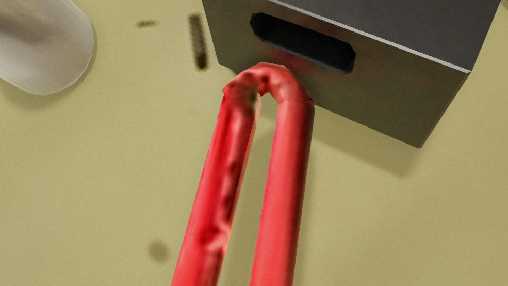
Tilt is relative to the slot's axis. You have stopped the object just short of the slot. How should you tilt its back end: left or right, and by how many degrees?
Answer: Left, 17°
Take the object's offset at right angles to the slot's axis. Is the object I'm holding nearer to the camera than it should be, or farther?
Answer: It's farther than it should be.
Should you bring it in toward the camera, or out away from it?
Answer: In toward the camera
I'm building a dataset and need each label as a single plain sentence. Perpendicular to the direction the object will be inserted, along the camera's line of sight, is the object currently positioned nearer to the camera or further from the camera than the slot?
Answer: It is positioned further from the camera.
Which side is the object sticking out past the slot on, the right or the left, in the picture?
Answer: left
